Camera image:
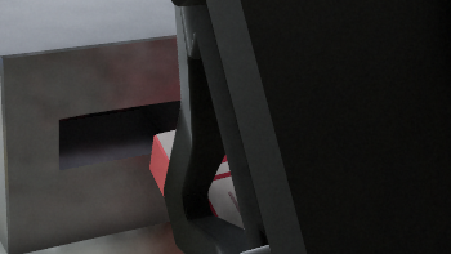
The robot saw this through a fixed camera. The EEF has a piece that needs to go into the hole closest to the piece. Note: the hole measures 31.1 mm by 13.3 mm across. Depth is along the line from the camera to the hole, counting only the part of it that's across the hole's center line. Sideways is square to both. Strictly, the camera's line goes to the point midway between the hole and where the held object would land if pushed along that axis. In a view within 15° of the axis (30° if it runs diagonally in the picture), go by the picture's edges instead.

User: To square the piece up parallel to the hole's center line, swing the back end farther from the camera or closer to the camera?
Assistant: closer
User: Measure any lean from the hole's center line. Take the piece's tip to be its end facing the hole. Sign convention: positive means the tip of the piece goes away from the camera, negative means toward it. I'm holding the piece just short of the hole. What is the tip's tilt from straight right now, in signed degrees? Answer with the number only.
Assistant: -14
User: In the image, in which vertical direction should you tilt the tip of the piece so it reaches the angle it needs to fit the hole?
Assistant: Down
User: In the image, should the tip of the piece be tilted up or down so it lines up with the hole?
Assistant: down
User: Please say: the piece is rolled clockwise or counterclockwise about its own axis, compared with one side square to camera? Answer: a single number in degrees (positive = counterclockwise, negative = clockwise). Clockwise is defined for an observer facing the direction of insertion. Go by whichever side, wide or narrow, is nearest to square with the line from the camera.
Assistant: -27
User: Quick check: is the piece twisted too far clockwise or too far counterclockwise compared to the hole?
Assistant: counterclockwise
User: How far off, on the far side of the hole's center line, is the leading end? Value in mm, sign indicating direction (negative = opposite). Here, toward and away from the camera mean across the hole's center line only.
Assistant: 15.3
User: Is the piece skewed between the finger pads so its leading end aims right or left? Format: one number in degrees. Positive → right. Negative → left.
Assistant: 0
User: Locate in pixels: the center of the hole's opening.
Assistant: (121, 134)
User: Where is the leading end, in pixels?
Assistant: (208, 137)
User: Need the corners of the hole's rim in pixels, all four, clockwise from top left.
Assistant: (58, 118), (182, 99), (178, 148), (59, 170)
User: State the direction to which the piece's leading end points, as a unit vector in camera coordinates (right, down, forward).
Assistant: [-0.37, -0.76, 0.54]
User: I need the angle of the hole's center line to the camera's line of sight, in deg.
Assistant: 36
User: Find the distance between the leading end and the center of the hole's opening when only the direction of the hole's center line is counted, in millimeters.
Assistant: 5.2
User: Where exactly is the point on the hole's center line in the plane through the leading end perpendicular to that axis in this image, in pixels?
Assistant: (131, 144)
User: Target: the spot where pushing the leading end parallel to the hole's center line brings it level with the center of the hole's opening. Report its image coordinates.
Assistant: (198, 127)
